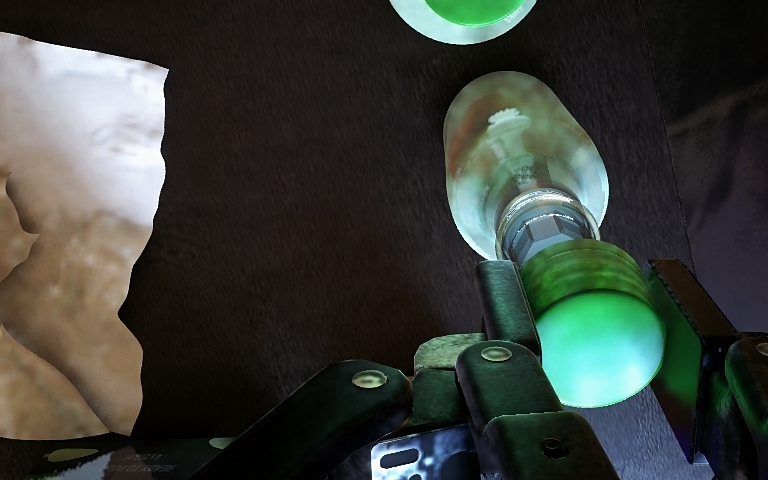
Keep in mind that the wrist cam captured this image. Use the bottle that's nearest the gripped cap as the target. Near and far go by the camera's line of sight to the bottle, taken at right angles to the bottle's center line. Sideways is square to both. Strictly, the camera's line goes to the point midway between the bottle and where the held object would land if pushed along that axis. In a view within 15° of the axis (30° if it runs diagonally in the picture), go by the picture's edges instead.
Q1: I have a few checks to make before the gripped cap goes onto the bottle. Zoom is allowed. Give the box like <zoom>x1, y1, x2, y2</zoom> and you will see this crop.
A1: <zoom>430, 110, 750, 430</zoom>
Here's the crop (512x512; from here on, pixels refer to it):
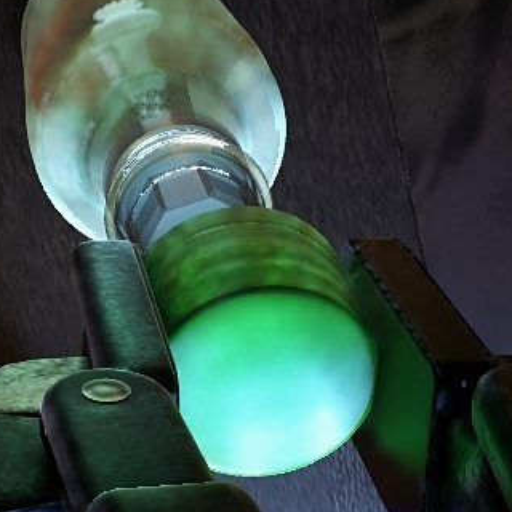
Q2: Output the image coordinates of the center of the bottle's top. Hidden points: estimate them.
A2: x=204, y=256
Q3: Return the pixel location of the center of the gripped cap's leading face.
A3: x=234, y=299
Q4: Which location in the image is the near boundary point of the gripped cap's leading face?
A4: x=199, y=212
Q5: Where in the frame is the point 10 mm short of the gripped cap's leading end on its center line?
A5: x=249, y=346
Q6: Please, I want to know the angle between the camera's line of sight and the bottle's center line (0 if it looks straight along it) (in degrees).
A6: 22
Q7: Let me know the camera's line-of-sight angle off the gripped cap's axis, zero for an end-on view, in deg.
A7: 34
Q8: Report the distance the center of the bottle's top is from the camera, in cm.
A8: 20.5 cm
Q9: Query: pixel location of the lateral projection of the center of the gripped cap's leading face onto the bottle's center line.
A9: x=241, y=352
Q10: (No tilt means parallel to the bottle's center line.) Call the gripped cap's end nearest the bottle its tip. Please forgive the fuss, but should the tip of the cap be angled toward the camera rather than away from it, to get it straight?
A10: No
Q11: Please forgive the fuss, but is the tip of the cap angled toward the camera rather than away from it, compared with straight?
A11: Yes
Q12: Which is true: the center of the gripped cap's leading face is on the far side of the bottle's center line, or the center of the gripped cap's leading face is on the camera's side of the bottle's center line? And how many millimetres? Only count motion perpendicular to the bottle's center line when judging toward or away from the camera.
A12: 6.8 mm to the camera's side
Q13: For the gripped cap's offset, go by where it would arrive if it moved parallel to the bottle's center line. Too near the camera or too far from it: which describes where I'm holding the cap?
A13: Too near the camera.
